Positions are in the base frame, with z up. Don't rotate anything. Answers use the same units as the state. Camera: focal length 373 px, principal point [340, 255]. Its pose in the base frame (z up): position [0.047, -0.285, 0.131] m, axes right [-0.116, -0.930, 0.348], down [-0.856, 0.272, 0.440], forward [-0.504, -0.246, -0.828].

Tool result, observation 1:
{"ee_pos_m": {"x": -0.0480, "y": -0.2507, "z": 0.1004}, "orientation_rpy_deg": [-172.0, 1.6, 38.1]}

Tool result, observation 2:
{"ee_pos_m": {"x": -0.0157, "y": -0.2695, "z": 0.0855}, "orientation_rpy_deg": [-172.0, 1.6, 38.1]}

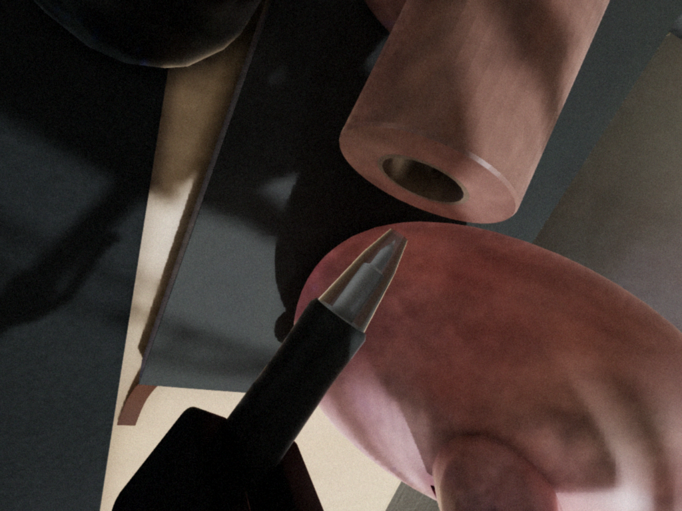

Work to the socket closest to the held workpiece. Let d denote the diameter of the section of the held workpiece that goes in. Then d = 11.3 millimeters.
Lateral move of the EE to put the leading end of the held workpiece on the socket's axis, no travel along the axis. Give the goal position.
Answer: {"x": -0.0167, "y": -0.2697, "z": 0.0839}
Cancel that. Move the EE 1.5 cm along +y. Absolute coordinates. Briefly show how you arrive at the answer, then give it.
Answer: Now at {"x": -0.0157, "y": -0.2695, "z": 0.0855}
Move by {"x": 0.0000, "y": 0.0150, "z": 0.0000}
x: -0.0157 + 0.0000 = -0.0157
y: -0.2695 + 0.0150 = -0.2545
z: 0.0855 + 0.0000 = 0.0855
Answer: {"x": -0.0157, "y": -0.2545, "z": 0.0855}
